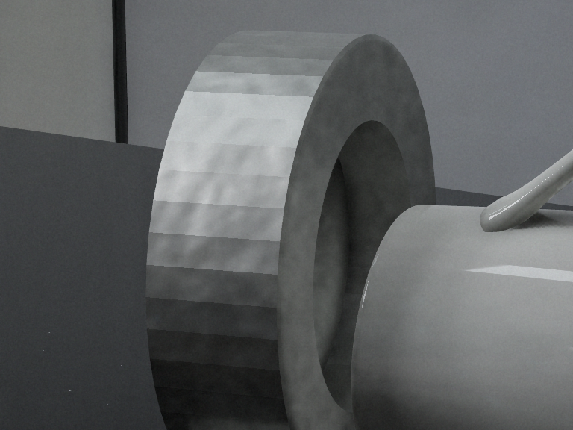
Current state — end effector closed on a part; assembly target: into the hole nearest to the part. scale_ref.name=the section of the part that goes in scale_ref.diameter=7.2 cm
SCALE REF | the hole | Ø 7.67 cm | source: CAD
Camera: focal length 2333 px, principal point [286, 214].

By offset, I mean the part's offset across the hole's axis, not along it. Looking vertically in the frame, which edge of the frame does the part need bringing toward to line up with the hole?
The top edge
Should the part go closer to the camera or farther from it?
Farther
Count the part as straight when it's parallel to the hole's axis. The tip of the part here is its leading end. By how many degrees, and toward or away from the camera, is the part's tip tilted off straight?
2 degrees, away from the camera.
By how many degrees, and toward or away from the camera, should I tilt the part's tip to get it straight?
2 degrees, toward the camera.
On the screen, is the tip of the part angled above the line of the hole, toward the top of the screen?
Yes
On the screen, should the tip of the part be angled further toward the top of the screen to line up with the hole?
No
